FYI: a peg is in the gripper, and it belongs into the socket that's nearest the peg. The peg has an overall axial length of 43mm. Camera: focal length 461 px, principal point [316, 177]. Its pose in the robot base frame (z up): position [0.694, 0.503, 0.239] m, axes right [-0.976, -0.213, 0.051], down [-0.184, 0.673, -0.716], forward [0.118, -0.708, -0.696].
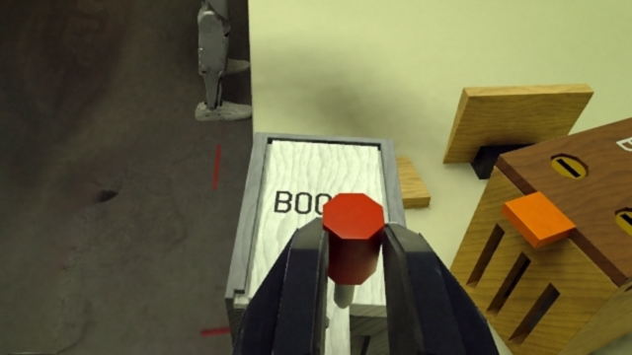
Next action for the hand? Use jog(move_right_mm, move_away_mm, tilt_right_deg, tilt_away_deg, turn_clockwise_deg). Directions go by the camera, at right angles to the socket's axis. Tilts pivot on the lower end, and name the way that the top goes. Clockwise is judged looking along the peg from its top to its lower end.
jog(-6.7, 9.9, 2, 1, 0)
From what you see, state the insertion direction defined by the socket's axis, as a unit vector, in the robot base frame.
[0.00, 0.00, -1.00]
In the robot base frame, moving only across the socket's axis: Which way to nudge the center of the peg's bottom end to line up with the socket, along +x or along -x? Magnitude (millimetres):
7.3 mm +x
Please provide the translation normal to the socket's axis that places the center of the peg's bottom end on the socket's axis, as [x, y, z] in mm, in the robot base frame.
[7.3, -9.4, 0.0]
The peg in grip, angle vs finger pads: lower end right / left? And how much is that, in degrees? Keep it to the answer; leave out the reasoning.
3° left
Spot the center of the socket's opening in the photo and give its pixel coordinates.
[320, 320]
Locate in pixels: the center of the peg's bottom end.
[342, 304]
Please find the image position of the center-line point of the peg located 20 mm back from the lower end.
[346, 268]
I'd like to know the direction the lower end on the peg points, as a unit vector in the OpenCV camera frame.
[-0.02, 0.71, 0.70]
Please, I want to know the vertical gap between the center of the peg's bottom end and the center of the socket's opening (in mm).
30.0
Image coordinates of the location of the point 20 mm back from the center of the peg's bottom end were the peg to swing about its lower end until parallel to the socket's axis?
[348, 267]
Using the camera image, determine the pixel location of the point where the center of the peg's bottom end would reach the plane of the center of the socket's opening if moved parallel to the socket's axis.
[334, 348]
